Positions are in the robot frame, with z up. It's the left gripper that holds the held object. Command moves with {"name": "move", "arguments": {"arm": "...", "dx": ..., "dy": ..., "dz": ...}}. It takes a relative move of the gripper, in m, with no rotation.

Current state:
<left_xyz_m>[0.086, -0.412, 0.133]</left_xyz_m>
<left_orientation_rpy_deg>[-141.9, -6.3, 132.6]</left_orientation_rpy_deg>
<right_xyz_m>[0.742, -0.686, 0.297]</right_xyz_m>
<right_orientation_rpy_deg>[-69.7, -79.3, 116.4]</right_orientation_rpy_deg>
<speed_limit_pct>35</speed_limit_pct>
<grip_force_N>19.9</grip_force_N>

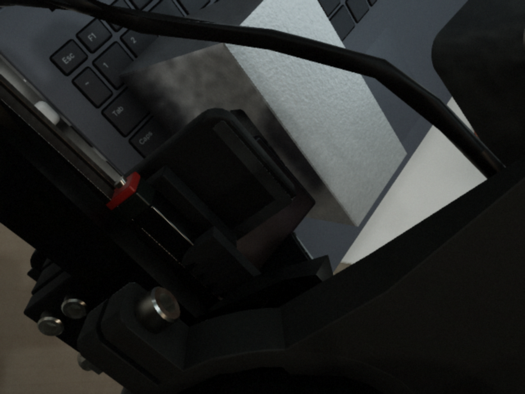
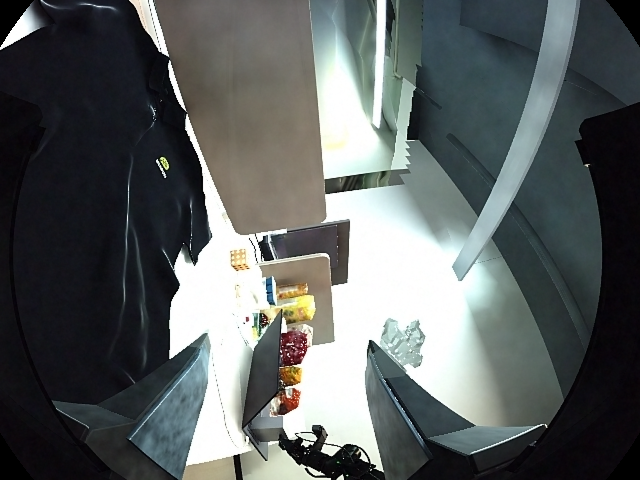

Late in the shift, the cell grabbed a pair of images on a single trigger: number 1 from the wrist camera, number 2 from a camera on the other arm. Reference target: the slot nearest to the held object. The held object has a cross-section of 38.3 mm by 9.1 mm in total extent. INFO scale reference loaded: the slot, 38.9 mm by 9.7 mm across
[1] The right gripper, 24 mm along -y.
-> {"name": "move", "arguments": {"arm": "right", "dx": 0.000, "dy": -0.024, "dz": 0.000}}
